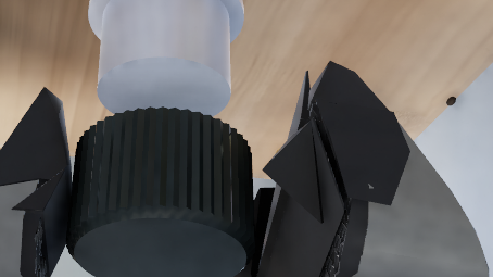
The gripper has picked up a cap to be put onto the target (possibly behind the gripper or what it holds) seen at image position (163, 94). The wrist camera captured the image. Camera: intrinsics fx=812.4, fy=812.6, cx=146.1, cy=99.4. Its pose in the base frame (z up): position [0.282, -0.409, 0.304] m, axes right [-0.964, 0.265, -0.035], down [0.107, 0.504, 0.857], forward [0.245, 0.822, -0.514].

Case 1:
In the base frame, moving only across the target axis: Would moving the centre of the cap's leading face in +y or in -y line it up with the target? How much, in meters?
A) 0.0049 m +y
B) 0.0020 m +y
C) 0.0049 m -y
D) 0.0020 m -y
A
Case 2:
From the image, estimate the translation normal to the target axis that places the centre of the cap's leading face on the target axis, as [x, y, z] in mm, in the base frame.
[1.6, 4.9, 0.0]
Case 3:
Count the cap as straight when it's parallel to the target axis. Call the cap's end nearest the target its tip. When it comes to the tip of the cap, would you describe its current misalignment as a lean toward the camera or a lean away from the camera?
Away
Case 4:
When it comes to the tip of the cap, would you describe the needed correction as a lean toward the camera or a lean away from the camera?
Toward
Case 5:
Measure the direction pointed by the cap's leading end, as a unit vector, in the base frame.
[0.01, 0.08, -1.00]
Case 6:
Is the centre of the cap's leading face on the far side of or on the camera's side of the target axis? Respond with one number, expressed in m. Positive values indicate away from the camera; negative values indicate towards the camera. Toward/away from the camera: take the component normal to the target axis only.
-0.0051
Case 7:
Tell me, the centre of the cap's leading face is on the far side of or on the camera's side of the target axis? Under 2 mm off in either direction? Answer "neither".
Camera's side
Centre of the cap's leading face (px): (163, 156)
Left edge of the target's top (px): (96, 92)
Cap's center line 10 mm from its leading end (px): (161, 206)
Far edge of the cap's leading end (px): (162, 199)
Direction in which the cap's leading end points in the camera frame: [0.04, -0.81, 0.58]
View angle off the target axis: 59 degrees
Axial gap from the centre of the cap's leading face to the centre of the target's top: 0.0162 m
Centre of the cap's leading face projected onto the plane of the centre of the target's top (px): (165, 80)
